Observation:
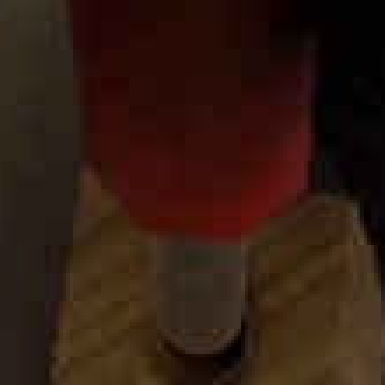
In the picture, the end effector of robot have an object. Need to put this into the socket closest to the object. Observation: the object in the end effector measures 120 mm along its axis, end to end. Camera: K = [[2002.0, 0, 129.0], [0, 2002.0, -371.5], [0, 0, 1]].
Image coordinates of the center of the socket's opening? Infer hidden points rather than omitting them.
(196, 326)
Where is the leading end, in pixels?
(200, 313)
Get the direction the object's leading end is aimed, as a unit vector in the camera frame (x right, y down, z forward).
[0.03, 0.63, 0.78]
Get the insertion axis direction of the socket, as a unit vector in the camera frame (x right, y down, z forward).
[0.25, 0.40, 0.88]
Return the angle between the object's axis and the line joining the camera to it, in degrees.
20
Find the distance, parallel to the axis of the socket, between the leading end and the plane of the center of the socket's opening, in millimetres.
Hard to tell from nearly end-on: roughly 0 to 22 mm. A side view would settle it.
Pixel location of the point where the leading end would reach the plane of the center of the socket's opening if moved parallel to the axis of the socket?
(230, 327)
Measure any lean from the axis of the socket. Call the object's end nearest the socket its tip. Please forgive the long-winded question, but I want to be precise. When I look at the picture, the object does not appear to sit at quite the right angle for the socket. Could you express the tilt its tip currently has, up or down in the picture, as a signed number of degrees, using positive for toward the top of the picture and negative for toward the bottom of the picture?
-14°
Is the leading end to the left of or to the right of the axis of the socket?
Right
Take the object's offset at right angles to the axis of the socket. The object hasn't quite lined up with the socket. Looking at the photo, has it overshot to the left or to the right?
It has overshot to the right.
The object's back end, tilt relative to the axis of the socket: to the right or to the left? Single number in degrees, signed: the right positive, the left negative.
13
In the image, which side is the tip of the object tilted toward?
Left
